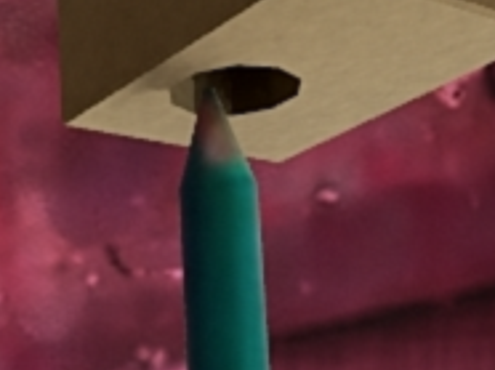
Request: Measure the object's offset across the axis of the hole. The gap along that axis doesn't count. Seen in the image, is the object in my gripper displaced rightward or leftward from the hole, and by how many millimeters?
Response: Leftward, 2.3 mm
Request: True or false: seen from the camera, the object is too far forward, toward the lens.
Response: True
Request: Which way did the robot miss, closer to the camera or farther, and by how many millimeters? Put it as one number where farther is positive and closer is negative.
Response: -3.0 mm
